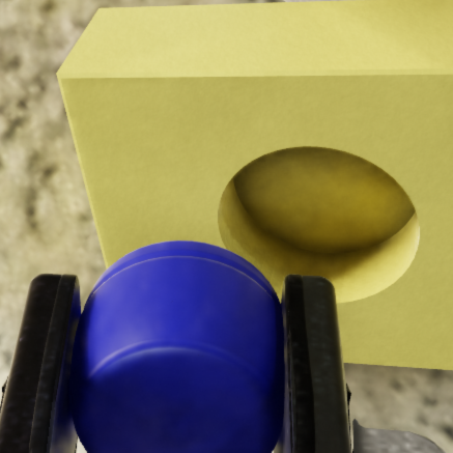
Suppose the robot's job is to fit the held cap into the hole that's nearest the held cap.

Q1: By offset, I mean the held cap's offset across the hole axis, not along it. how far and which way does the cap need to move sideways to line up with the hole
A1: 17 mm right

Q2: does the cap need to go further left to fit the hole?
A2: no

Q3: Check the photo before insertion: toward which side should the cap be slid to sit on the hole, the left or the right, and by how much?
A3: The right, 17 mm

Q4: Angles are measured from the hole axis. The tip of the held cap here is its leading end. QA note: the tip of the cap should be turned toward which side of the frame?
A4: Right

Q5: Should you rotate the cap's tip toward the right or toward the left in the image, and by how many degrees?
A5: Toward the right, 9°

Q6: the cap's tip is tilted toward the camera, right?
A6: no

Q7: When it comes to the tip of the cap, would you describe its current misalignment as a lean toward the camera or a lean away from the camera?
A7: Away
